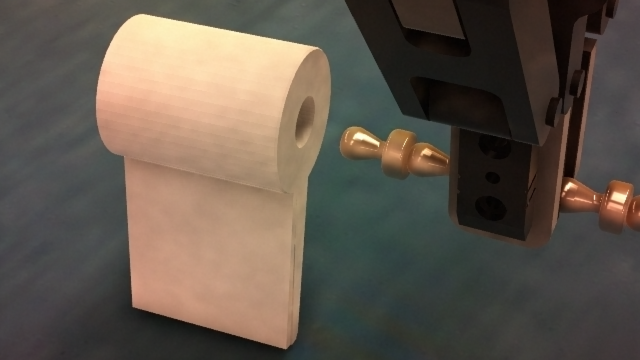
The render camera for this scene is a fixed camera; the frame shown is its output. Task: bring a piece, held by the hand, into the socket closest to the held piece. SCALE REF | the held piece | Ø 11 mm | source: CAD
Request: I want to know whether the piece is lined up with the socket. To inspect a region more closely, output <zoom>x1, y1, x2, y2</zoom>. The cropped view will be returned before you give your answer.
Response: <zoom>250, 50, 490, 290</zoom>
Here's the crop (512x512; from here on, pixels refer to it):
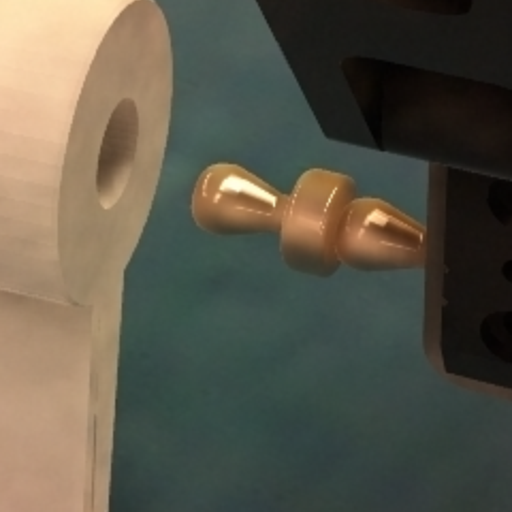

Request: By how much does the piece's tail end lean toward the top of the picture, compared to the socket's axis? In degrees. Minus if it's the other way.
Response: -2

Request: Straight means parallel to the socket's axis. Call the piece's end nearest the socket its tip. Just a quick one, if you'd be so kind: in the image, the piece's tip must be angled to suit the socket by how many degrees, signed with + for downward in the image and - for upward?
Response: +2°

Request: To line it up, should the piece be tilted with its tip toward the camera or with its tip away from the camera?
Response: Tilt it 3° with its tip toward the camera.

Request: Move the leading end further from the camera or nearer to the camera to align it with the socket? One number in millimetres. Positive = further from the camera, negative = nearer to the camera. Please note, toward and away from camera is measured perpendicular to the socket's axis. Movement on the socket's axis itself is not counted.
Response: 0

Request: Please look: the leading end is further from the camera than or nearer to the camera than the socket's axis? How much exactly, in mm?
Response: 0 mm

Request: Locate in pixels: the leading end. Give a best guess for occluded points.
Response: [199, 193]

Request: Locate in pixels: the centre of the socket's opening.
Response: [117, 152]

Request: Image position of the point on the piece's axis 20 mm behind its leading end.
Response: [378, 237]

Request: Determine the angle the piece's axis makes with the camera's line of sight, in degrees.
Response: 71 degrees

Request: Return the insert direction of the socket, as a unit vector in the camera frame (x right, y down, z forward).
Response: [-0.93, -0.21, 0.29]

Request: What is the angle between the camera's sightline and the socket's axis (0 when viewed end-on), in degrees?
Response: 72 degrees

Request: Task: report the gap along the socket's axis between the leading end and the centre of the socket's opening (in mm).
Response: 10 mm

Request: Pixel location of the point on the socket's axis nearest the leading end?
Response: [204, 171]

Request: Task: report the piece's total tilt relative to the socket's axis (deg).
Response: 3 degrees
